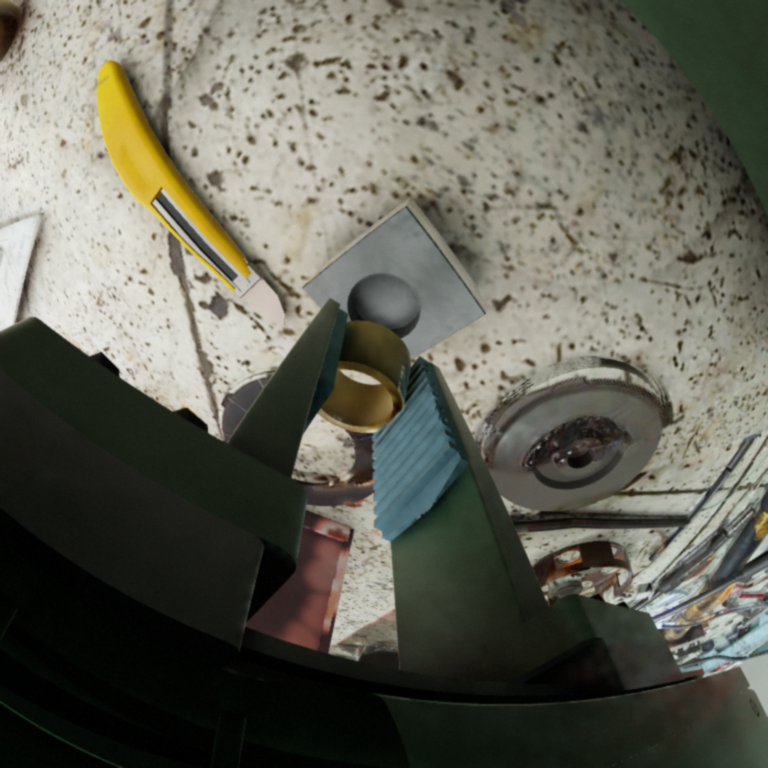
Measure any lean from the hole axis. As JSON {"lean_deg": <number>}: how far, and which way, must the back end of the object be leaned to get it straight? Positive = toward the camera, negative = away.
{"lean_deg": 9.9}
